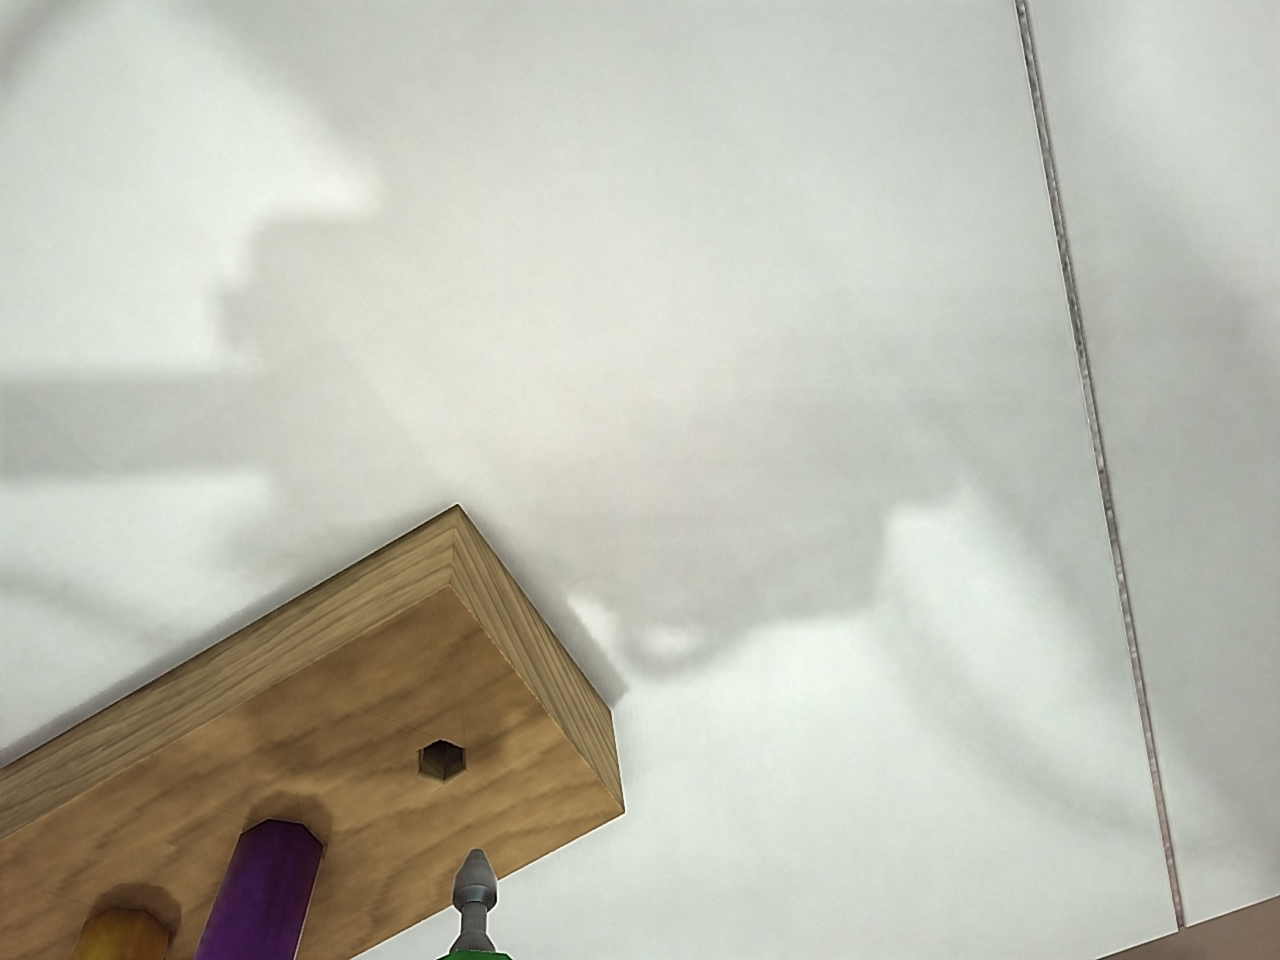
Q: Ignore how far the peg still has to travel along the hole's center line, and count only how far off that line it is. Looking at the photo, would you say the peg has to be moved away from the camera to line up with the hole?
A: Yes

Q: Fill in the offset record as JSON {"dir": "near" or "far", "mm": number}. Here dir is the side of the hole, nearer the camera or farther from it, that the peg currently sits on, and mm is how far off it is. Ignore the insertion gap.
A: {"dir": "near", "mm": 8.7}

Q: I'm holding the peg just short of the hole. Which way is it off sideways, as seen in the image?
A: Right.

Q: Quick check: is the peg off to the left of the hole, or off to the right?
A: It's off to the right.

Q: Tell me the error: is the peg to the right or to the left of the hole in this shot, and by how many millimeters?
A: To the right, 4.9 millimeters

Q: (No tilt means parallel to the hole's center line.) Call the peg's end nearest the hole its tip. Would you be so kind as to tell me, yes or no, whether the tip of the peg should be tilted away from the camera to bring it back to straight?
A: Yes

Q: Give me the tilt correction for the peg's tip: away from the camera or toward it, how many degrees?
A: Away from the camera, 6°
